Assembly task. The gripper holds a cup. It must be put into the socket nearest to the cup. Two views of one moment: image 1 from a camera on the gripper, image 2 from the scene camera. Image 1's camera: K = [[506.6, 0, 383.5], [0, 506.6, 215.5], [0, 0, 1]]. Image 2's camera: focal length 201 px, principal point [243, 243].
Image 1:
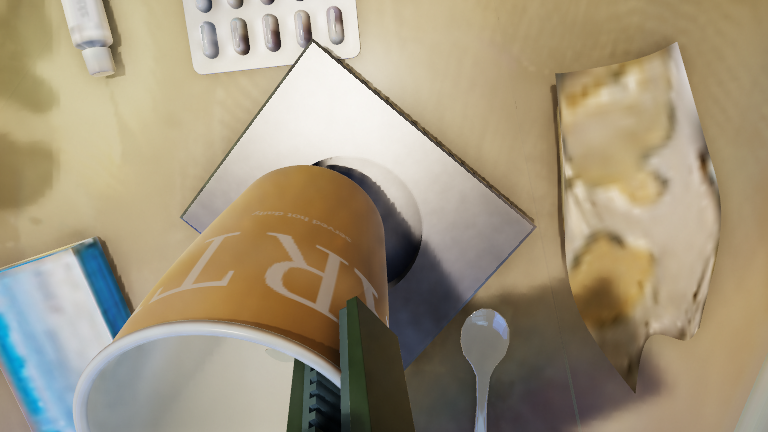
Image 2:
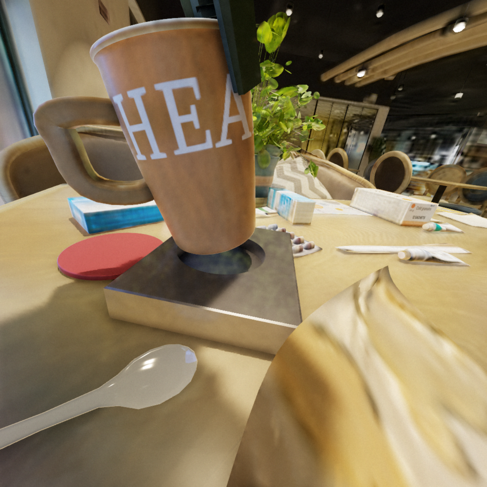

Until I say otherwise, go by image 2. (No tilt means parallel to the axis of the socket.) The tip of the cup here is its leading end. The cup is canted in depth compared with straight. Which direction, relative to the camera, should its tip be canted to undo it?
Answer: Toward the camera

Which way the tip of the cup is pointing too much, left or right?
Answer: It points too much to the right.

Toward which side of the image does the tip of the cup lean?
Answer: Right

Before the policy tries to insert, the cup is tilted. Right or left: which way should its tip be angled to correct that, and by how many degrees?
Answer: Left, 14 degrees

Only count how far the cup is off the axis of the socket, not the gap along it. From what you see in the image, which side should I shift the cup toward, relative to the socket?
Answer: The right

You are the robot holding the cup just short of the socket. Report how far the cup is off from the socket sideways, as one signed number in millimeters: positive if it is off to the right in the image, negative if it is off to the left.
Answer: -7 mm

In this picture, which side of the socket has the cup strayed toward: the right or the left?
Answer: It has strayed toward the left.

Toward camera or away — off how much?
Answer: 16 mm away from the camera.

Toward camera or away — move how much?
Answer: 16 mm toward the camera.
